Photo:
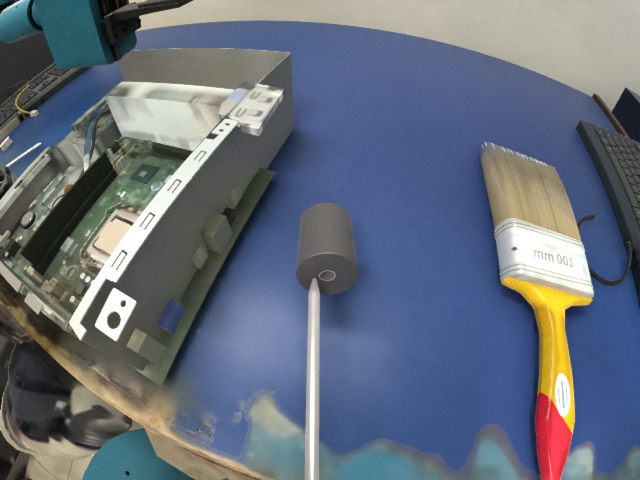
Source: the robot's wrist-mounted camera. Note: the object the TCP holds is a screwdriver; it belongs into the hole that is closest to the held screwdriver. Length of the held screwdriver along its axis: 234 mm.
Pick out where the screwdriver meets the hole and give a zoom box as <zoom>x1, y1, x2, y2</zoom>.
<zoom>270, 250, 370, 350</zoom>
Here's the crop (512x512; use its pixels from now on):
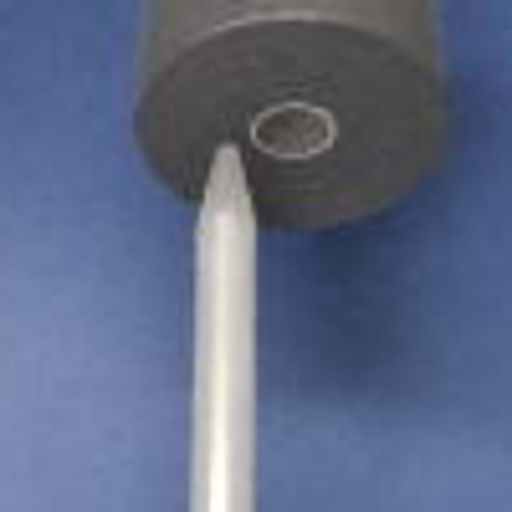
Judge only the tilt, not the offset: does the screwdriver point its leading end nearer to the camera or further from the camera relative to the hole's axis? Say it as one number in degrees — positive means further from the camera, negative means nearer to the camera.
-5
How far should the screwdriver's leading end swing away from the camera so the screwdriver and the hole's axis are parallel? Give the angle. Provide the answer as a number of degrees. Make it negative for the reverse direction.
5
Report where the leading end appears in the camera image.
[227, 147]
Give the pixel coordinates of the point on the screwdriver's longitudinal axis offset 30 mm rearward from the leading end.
[221, 383]
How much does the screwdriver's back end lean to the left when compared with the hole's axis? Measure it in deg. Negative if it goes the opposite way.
1
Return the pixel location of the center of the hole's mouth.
[293, 131]
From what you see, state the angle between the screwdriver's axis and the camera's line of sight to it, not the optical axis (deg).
53°
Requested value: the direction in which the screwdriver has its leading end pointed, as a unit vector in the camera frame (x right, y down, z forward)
[0.01, -0.72, 0.69]
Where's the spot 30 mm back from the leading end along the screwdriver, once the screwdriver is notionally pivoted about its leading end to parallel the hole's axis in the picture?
[226, 370]
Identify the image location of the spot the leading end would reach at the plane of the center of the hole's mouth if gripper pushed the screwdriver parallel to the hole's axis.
[228, 128]
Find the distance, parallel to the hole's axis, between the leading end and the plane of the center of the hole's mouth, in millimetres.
2.9 mm
